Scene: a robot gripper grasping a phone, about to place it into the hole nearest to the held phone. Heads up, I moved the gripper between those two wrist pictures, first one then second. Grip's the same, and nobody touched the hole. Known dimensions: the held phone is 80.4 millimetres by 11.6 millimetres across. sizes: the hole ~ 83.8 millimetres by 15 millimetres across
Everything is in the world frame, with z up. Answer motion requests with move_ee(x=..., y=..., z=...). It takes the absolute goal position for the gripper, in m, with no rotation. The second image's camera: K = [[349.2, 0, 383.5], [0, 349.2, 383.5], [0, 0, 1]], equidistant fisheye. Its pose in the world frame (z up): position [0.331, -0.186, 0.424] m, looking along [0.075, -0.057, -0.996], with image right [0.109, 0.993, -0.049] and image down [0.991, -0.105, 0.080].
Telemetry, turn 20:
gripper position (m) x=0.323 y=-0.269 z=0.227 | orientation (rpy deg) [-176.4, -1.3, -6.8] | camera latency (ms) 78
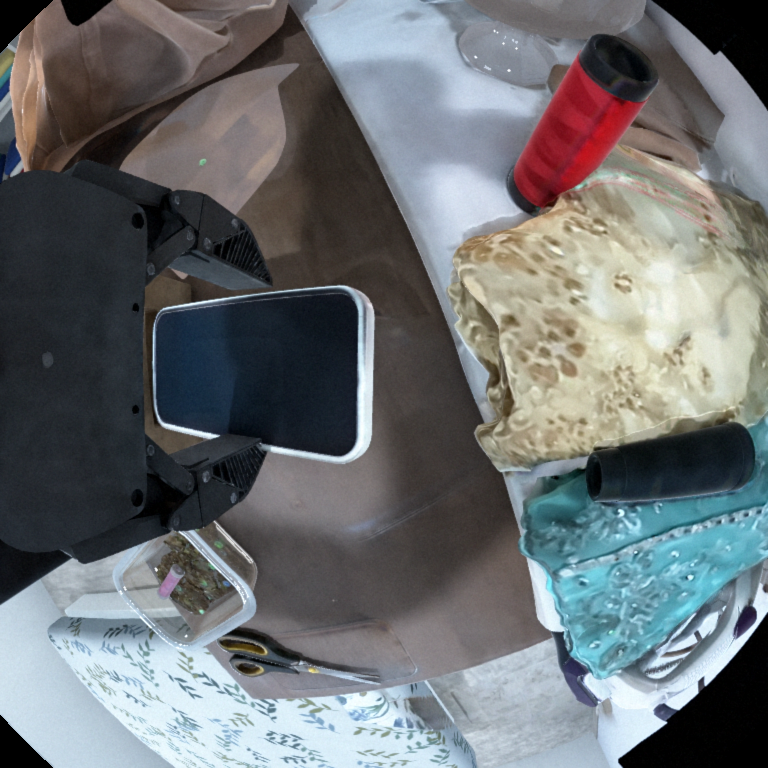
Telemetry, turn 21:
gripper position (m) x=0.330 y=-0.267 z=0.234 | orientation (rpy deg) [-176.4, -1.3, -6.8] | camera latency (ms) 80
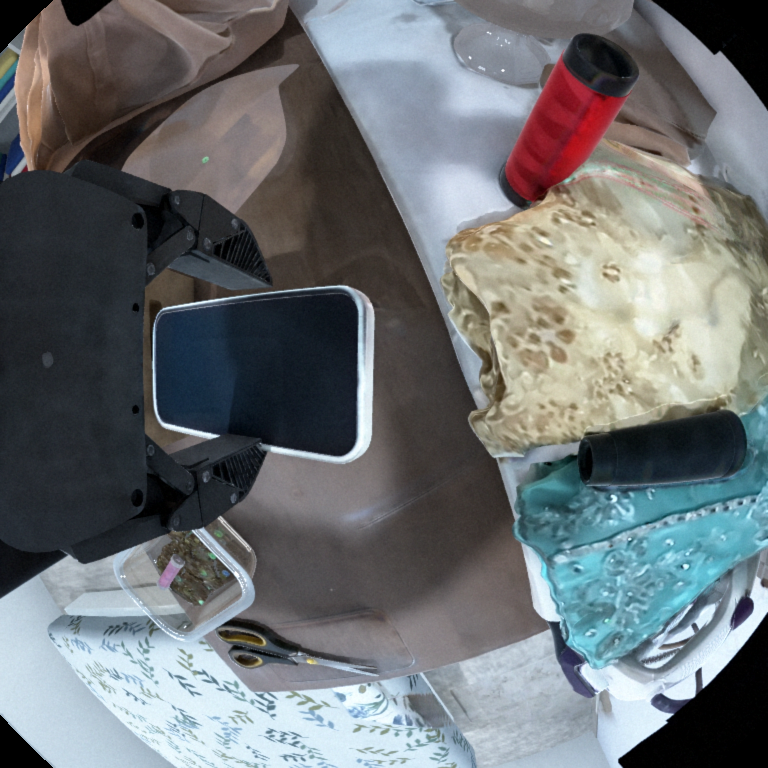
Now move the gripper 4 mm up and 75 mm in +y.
move_ee(x=0.330, y=-0.192, z=0.238)

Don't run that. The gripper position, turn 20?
x=0.323 y=-0.269 z=0.227
